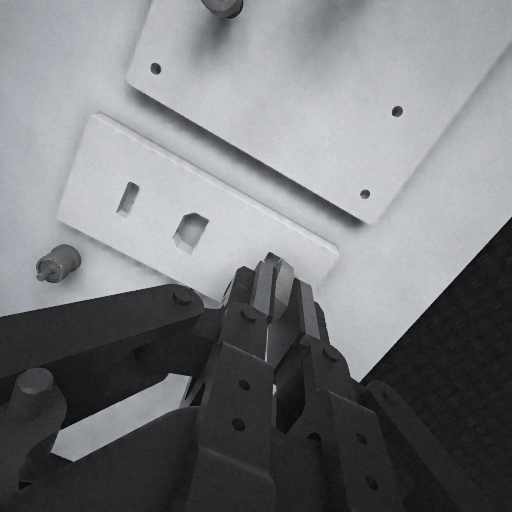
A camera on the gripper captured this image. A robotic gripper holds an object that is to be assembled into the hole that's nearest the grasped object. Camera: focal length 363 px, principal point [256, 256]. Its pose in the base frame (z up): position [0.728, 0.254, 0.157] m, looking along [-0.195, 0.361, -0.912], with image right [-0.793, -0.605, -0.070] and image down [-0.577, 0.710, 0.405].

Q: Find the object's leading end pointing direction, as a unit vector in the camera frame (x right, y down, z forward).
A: [0.07, -0.40, 0.92]
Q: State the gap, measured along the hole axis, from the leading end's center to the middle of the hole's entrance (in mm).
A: 4
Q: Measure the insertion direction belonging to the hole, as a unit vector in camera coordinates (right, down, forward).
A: [0.07, -0.40, 0.91]
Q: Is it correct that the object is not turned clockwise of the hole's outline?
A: No
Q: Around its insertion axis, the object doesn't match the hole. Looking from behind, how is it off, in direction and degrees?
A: Clockwise by 10°
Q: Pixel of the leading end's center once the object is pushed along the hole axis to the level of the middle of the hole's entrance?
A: [273, 273]
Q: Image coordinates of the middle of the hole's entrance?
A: [265, 273]
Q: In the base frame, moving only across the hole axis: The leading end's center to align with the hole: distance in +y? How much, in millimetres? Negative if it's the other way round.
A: +2
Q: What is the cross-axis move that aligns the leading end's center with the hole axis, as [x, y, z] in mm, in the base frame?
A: [2.9, 2.3, 0.0]
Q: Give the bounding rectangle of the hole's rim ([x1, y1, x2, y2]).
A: [247, 251, 284, 294]
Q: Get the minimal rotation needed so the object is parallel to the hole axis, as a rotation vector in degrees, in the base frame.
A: [0, 0, 0]
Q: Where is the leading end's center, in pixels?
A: [273, 277]
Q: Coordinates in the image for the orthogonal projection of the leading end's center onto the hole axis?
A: [265, 277]
